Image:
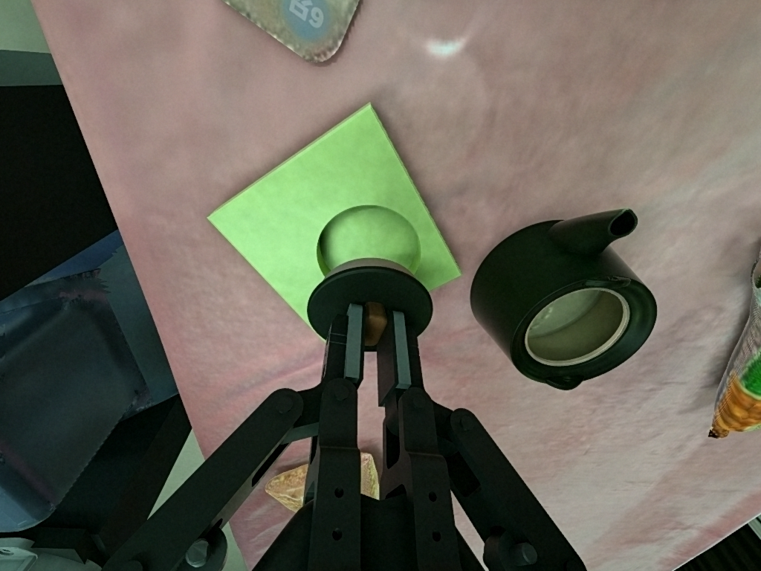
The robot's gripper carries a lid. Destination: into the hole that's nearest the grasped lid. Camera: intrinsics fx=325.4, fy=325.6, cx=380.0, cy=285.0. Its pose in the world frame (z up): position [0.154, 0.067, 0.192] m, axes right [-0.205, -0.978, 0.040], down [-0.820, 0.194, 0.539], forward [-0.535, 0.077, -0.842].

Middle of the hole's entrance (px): (369, 255)
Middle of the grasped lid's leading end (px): (370, 295)
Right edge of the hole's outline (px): (420, 254)
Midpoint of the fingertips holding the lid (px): (371, 331)
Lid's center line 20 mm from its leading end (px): (370, 326)
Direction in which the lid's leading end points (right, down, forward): [-0.03, -0.70, 0.72]
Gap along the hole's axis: 35.1 mm
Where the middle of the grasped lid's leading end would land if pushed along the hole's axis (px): (369, 262)

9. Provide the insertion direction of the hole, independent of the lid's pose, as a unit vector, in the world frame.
[0.00, 0.00, -1.00]

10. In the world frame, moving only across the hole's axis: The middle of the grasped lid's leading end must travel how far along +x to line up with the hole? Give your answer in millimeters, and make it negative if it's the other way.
4.8

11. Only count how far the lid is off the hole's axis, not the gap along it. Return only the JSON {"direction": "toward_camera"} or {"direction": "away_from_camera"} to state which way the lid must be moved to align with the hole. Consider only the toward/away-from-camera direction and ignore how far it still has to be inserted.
{"direction": "toward_camera"}

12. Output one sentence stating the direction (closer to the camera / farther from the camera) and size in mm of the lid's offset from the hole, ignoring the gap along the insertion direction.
The lid is 4.9 mm farther from the camera.

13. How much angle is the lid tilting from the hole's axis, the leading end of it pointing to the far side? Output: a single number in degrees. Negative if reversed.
-12

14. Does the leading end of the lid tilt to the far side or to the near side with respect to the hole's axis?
Near side
